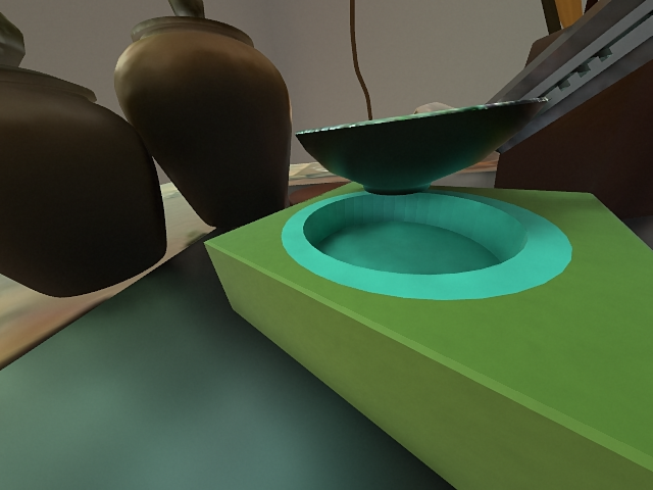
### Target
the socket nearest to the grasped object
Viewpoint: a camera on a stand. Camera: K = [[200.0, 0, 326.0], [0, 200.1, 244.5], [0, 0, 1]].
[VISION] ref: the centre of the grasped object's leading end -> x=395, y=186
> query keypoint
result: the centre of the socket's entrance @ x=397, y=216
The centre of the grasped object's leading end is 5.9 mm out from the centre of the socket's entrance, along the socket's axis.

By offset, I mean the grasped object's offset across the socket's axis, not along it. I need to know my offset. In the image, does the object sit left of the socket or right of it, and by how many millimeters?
Left of it, 1.8 mm
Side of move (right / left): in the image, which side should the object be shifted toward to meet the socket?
Right
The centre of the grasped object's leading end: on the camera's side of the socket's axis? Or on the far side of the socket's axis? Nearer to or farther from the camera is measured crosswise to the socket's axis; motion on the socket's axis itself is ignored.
Far side
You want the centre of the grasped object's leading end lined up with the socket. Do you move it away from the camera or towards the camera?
Towards
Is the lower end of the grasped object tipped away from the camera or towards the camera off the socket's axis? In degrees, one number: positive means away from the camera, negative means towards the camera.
+2
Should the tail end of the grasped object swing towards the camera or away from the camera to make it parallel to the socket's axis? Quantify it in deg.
Away, 2°
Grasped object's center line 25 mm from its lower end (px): x=398, y=124
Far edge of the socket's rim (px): x=398, y=192
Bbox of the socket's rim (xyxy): [303, 192, 527, 274]
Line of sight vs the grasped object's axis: 75°
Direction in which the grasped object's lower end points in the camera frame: [0.12, 0.86, 0.50]
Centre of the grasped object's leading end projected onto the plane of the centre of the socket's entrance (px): x=394, y=198
